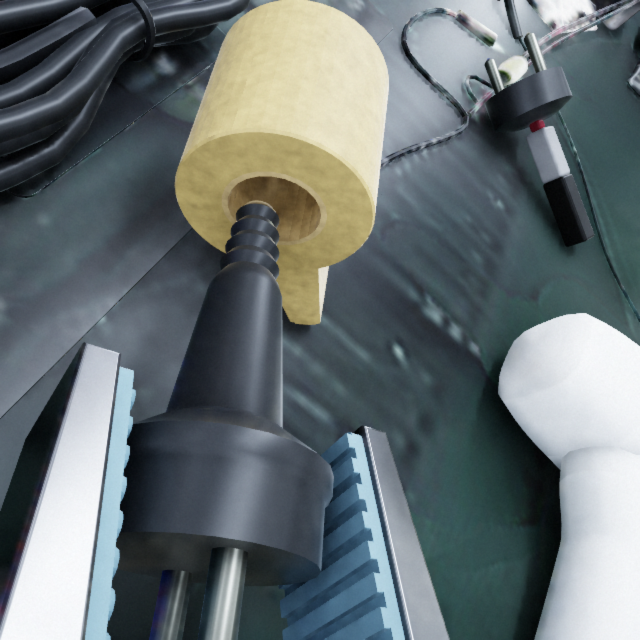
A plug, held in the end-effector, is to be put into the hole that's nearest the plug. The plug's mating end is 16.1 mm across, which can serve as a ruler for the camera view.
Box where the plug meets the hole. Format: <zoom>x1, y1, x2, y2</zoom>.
<zoom>20, 100, 400, 480</zoom>
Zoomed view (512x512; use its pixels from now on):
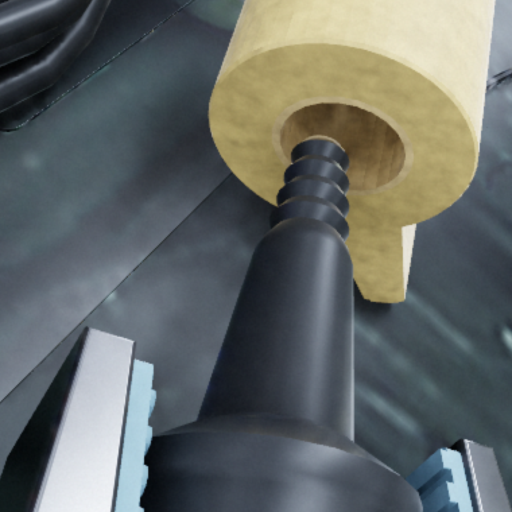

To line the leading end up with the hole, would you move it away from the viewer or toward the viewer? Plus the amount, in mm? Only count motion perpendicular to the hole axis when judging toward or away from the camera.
Away, 3 mm

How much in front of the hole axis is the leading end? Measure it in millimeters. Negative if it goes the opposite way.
3

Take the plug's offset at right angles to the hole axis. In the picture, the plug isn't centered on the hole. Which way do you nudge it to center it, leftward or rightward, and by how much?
Rightward, 3 mm

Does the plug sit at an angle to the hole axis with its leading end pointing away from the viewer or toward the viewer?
Away

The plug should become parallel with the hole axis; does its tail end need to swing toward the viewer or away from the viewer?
Away

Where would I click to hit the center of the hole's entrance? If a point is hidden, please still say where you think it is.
(342, 149)

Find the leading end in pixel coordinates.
(322, 145)

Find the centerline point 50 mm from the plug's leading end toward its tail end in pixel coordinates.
(268, 479)

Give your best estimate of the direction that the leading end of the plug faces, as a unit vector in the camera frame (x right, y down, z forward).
[0.06, -0.83, 0.55]

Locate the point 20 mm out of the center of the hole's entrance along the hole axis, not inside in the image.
(317, 259)

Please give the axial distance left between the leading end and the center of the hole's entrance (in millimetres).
3 mm

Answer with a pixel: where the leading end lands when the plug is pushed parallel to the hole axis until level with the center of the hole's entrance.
(326, 131)

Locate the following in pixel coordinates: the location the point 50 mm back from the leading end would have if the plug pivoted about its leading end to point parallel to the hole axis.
(240, 480)
